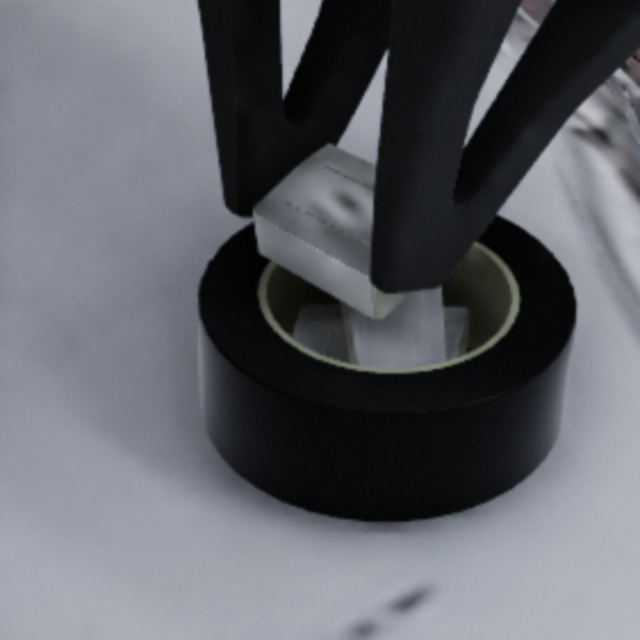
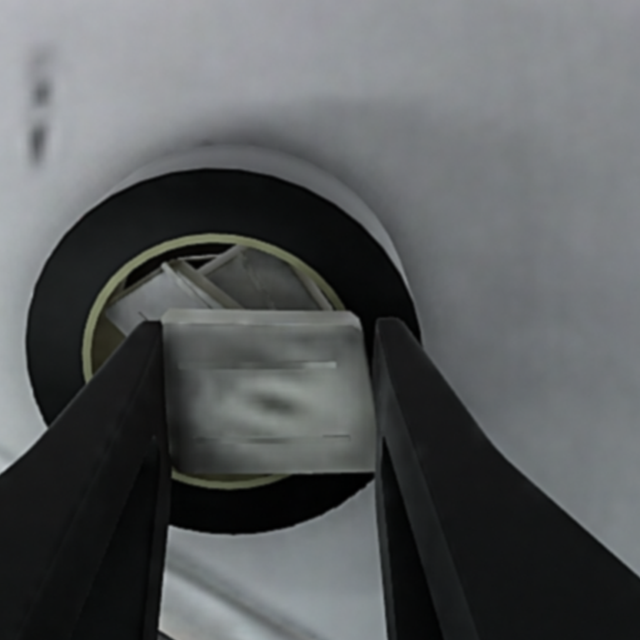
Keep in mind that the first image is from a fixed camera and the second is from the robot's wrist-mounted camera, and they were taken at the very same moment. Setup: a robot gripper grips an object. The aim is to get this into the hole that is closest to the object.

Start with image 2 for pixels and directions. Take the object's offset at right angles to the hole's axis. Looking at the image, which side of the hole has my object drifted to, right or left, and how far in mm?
Right, 8 mm

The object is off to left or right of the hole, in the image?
Right

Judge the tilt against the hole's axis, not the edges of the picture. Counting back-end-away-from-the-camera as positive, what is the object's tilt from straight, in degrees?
-8 degrees

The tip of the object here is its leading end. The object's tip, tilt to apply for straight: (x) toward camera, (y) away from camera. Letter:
x

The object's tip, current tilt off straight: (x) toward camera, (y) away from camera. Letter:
y

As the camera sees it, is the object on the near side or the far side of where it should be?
the near side

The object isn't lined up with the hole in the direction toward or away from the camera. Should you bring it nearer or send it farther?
Farther
